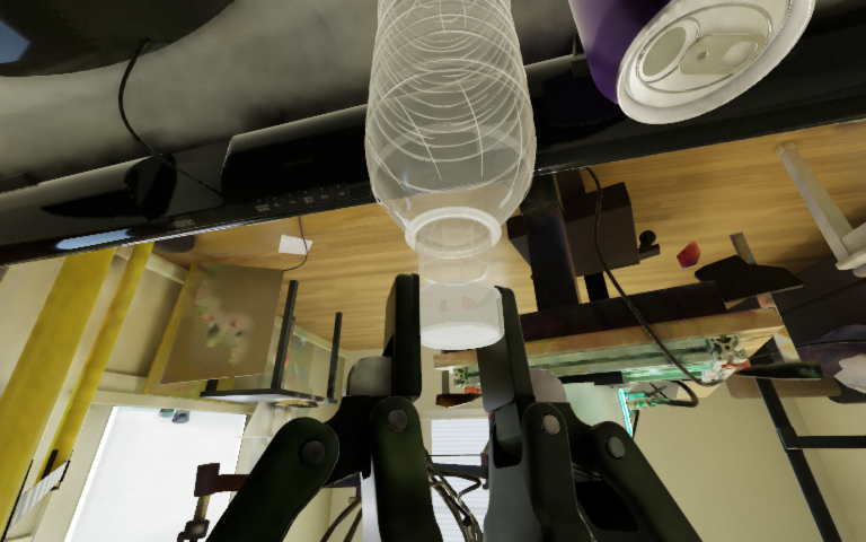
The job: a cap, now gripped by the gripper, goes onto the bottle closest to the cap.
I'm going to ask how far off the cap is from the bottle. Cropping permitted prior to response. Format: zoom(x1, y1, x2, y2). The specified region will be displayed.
zoom(430, 240, 550, 360)
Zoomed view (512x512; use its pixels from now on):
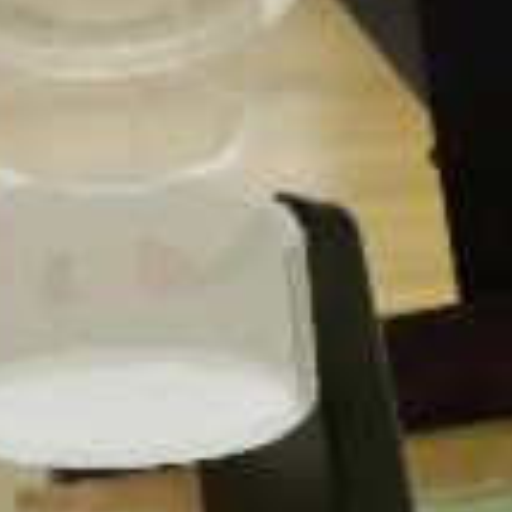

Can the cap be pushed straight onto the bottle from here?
Not yet. Shift the cap 6.7 mm towards the camera. Then slide it straight on.

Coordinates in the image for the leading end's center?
(111, 248)

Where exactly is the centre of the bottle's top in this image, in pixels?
(102, 133)

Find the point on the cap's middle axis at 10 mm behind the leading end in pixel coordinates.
(117, 374)

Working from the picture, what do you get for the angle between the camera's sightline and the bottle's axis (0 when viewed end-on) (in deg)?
65

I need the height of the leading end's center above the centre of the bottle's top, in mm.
6.6

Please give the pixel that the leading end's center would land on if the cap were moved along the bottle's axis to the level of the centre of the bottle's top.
(108, 168)

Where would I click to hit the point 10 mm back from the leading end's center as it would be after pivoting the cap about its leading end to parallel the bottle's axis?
(116, 376)
